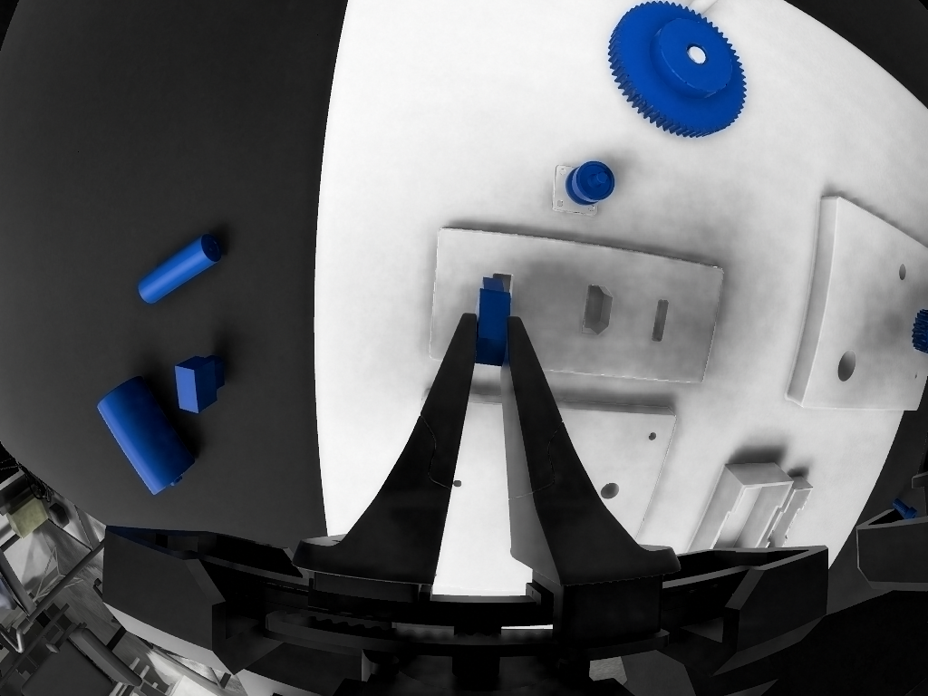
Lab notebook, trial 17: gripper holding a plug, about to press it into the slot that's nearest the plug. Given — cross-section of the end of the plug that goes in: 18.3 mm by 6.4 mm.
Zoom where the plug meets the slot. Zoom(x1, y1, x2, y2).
zoom(400, 250, 530, 380)
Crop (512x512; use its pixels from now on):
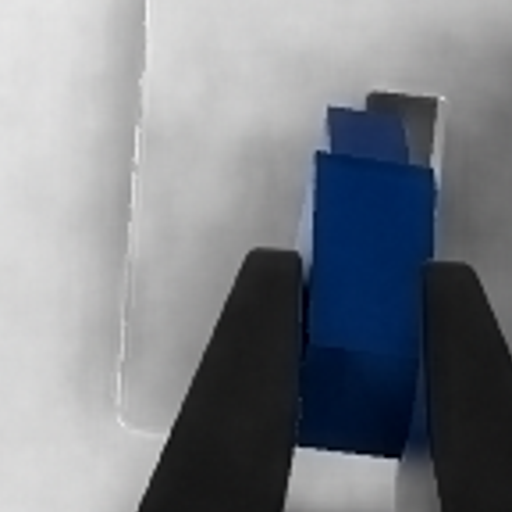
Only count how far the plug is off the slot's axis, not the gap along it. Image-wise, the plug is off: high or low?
High
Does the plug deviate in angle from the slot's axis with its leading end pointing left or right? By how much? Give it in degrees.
0.9 deg left
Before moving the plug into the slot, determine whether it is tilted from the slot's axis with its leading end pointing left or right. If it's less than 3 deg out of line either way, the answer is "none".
none
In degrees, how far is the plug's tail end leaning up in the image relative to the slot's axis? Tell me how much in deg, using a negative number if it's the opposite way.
-24.9
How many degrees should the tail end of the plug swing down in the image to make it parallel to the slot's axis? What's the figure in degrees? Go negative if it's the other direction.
-24.9
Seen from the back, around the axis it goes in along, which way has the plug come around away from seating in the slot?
Clockwise
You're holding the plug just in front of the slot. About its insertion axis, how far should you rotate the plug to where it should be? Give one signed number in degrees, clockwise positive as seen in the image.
-4.3°
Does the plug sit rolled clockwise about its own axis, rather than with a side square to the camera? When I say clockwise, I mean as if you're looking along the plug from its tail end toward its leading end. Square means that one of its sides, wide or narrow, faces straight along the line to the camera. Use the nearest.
Yes
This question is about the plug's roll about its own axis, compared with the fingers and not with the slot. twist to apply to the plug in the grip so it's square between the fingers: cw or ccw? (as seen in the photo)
ccw
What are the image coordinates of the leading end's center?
[345, 203]
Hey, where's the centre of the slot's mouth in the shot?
[397, 198]
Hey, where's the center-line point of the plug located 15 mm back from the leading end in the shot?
[351, 310]
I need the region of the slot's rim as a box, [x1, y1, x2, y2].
[346, 89, 448, 304]
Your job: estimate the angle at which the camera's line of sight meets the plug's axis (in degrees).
33.4
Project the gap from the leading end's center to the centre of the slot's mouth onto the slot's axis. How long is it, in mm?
Can't tell exactly when looking along the axis: probably 5 to 21 mm. A side view would settle it.
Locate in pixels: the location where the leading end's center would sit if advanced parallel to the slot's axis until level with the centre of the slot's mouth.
[342, 182]
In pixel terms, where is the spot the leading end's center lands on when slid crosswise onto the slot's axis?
[404, 219]
